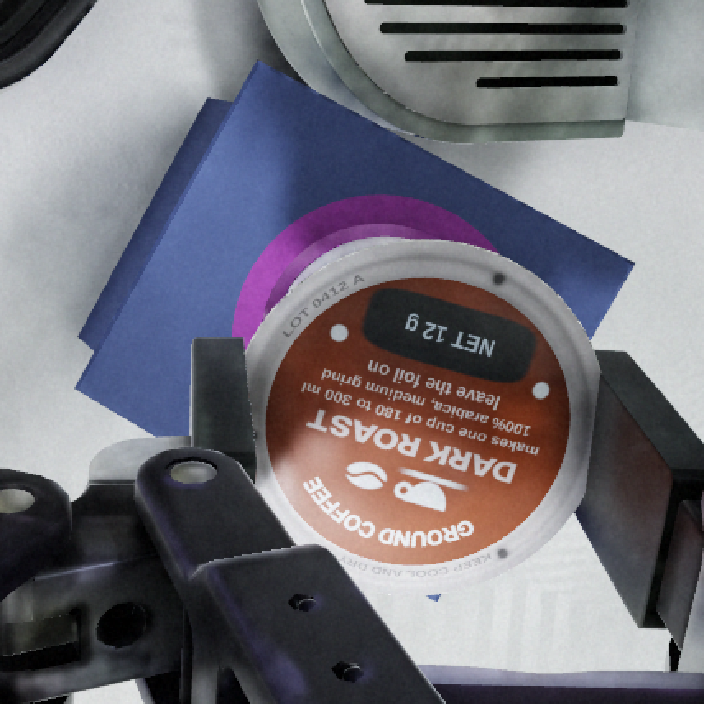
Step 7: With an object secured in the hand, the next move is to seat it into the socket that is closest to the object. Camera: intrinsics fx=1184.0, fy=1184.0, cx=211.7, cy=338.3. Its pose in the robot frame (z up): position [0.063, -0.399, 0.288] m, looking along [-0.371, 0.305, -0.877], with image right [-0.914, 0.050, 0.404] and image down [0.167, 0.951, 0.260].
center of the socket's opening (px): (377, 342)
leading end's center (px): (380, 342)
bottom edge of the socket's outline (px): (378, 460)
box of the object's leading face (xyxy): [272, 235, 489, 444]
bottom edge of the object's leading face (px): (377, 444)
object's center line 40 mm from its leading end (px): (412, 414)
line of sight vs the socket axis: 0.1 deg
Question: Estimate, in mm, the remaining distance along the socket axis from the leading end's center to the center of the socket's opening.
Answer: Hard to tell from nearly end-on: about 0 to 21 mm. A side view would settle it.
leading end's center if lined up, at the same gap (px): (378, 341)
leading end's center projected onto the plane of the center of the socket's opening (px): (380, 342)
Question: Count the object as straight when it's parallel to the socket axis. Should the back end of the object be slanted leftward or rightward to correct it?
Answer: It should be slanted leftward.
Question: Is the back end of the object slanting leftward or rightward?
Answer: It slants rightward.
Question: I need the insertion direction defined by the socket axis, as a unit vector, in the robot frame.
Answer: [-0.49, 0.31, -0.81]
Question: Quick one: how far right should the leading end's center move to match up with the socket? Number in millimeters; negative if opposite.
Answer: -0.5
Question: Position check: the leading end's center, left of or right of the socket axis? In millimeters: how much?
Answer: right, 0.5 mm
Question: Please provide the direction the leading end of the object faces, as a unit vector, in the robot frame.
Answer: [-0.43, 0.06, -0.90]
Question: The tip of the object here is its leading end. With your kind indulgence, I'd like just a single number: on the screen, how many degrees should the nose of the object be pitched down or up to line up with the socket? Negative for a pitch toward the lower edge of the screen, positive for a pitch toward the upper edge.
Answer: -14.7°
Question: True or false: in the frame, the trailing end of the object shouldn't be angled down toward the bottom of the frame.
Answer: True
